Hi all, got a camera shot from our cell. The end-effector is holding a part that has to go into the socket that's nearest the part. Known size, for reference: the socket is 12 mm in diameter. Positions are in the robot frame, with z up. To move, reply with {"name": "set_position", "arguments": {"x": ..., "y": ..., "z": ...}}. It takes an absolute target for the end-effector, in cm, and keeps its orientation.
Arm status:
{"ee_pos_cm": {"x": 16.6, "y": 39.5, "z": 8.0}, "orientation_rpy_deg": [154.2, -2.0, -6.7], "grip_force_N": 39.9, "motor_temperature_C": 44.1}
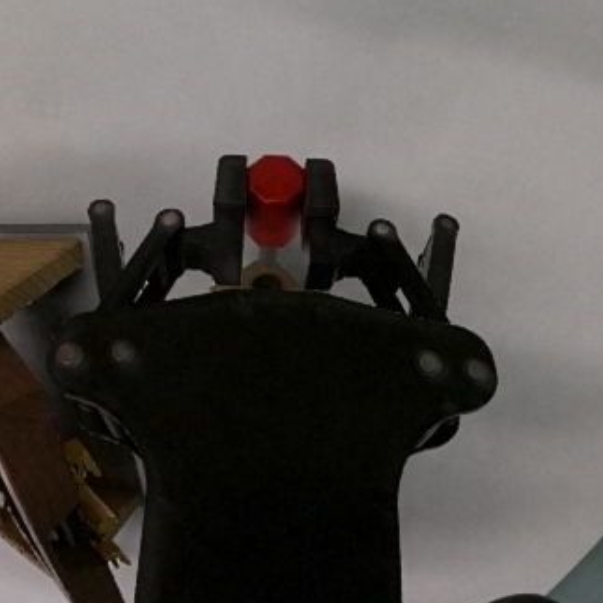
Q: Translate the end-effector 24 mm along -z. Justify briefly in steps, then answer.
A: Now at {"x": 16.6, "y": 39.5, "z": 8.0}
Move by {"x": 0.0, "y": 0.0, "z": -2.4}
x: 16.6 + 0.0 = 16.6
y: 39.5 + 0.0 = 39.5
z: 8.0 - 2.4 = 5.6
So: {"name": "set_position", "arguments": {"x": 16.6, "y": 39.5, "z": 5.6}}
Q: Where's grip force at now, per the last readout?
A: 39.9 N
